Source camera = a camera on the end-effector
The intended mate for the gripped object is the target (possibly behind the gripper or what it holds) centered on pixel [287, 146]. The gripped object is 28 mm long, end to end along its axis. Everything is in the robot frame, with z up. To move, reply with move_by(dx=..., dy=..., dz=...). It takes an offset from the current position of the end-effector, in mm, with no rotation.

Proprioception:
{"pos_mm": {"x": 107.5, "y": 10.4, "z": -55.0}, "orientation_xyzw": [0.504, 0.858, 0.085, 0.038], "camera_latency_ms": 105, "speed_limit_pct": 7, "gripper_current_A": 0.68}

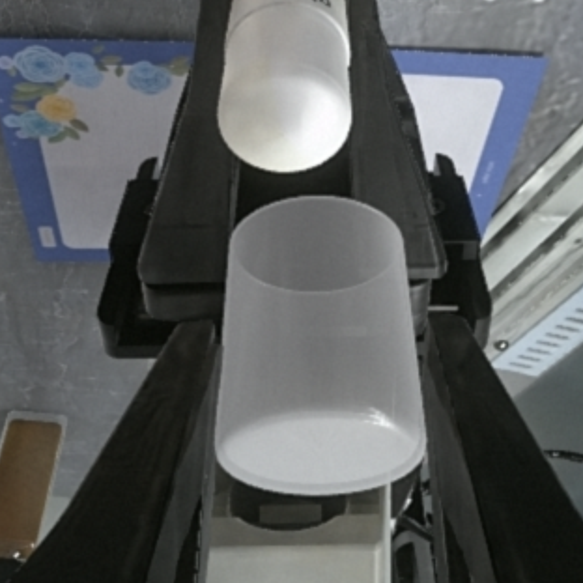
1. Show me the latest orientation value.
[0.504, 0.858, 0.085, 0.038]
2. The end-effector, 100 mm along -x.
move_by(dx=-100.0, dy=0.0, dz=0.0)
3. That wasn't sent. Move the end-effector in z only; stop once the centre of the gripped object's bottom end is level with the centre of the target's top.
move_by(dx=0.0, dy=0.0, dz=-20.9)
